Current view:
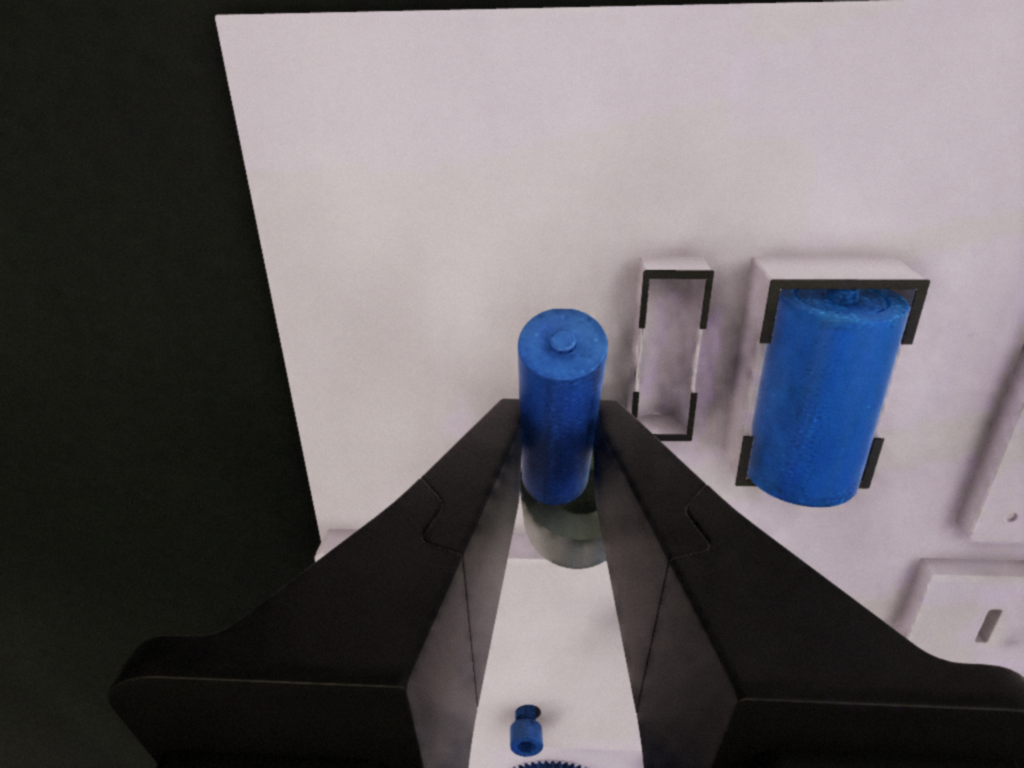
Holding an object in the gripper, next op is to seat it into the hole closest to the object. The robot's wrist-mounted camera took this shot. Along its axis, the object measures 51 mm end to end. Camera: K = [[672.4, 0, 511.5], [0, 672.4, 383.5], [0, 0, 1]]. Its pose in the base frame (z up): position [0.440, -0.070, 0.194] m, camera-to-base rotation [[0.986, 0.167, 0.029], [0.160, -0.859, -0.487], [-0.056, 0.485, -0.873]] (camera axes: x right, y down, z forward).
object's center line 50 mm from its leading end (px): [560, 341]
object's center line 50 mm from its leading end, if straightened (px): [557, 369]
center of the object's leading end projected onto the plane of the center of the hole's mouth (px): [554, 482]
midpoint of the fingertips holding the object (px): [564, 412]

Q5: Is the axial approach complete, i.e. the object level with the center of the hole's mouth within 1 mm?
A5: no
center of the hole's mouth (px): [579, 480]

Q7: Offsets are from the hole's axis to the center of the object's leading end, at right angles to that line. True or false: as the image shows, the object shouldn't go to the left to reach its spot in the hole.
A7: True

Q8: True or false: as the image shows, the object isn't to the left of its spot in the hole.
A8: False
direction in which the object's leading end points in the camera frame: [0.03, 0.55, 0.84]

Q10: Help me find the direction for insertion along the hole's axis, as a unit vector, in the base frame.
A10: [0.15, -0.82, -0.56]
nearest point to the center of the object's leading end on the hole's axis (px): [580, 474]
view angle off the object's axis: 25°
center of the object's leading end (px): [554, 476]
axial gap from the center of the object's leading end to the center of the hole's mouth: 4.1 mm

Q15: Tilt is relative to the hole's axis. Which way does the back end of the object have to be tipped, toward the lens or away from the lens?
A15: Toward the lens

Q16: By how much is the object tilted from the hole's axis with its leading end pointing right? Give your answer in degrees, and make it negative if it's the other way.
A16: 0

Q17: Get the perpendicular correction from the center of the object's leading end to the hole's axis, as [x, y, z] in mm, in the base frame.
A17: [5.6, 1.3, -0.4]

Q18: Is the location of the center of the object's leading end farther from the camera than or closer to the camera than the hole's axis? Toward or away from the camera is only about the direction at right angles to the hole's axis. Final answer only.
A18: closer

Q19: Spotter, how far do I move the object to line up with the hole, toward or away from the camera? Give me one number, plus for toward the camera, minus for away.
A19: -0.9 mm

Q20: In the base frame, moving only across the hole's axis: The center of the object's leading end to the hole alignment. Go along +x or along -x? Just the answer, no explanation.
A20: +x
